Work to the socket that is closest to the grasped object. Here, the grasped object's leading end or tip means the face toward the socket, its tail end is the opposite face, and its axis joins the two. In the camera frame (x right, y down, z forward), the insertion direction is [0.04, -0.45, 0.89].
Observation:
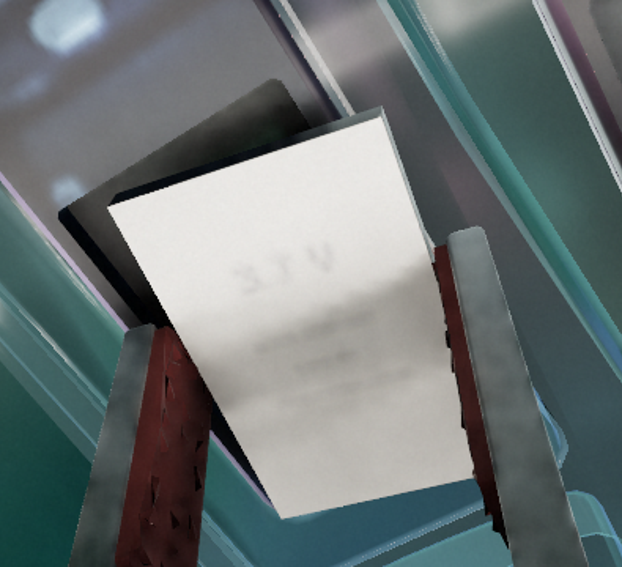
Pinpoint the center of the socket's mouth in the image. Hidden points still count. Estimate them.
[281, 315]
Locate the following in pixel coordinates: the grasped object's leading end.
[325, 334]
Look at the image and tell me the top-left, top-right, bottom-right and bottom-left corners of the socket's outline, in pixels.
[51, 213], [278, 71], [490, 408], [284, 502]
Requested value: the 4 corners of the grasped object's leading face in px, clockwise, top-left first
[115, 193], [381, 104], [501, 452], [283, 501]
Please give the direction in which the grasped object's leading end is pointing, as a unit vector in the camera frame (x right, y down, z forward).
[0.06, -0.52, 0.85]
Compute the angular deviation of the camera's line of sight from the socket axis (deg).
29
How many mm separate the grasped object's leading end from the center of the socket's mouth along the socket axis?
6.4 mm
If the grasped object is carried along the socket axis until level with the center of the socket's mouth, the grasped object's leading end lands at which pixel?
[326, 315]
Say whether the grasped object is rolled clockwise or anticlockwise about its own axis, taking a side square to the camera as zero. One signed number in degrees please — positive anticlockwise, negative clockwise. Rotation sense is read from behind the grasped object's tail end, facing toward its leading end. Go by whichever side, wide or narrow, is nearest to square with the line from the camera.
26
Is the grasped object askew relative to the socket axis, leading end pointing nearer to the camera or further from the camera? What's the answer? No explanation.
Nearer
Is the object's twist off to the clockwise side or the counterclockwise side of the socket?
clockwise
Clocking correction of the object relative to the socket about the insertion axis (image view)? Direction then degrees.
CCW 12 deg
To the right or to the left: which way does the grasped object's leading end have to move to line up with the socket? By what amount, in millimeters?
7.6 mm left
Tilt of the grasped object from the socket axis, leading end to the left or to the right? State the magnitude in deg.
0°
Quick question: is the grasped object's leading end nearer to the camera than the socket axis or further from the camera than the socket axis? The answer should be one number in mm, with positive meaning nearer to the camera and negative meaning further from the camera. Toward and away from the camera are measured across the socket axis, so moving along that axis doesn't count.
1.3
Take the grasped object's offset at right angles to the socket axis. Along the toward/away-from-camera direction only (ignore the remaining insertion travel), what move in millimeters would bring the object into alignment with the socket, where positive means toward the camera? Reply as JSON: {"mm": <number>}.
{"mm": -1.3}
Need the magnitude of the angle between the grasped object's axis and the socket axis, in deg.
5
